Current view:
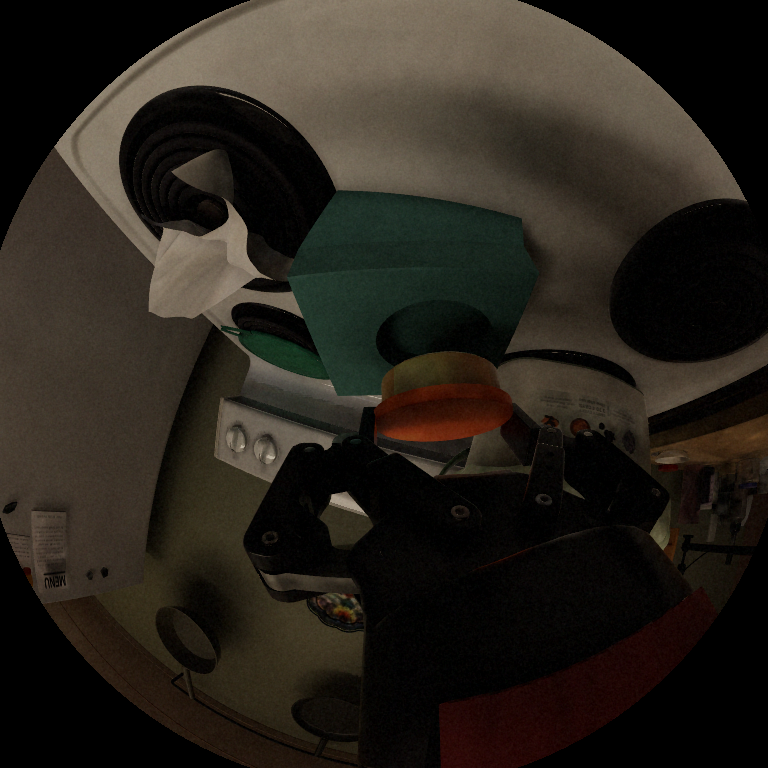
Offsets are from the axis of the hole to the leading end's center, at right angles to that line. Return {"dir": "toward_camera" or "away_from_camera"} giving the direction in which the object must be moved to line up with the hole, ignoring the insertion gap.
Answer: {"dir": "toward_camera"}
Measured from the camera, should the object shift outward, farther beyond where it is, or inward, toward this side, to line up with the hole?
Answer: Inward
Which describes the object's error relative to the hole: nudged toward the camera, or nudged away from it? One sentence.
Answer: It's nudged away from the camera.
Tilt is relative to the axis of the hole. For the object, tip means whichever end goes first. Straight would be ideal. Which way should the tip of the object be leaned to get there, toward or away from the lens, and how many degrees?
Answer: Away from the lens, 5°
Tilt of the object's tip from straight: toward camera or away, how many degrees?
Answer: Toward, 5°
